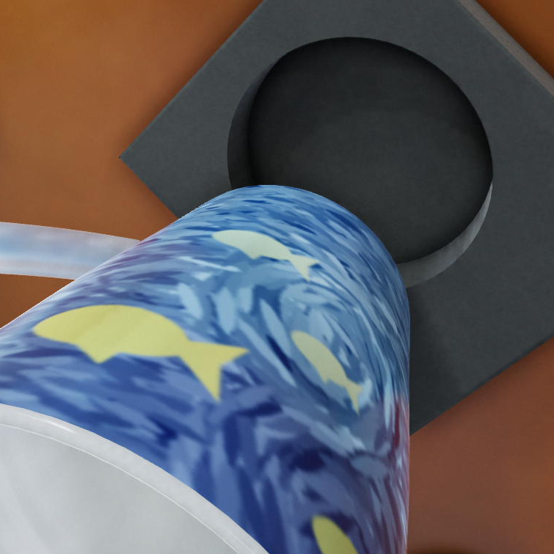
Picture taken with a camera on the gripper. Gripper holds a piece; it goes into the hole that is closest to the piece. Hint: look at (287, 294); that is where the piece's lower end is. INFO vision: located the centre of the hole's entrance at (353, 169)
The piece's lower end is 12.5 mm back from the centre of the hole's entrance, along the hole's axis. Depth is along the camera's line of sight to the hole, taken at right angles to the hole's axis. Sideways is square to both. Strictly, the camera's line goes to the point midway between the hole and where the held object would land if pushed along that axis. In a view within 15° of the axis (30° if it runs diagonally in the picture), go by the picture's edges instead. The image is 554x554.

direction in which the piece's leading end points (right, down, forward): [0.32, -0.30, 0.90]
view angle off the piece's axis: 36°
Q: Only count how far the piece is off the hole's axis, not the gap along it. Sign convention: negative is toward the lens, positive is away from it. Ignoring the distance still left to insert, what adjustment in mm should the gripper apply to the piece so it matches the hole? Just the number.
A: -35
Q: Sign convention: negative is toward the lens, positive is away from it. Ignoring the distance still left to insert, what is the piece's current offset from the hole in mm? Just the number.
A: 35
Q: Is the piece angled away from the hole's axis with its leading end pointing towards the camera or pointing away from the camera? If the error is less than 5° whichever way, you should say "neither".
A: neither
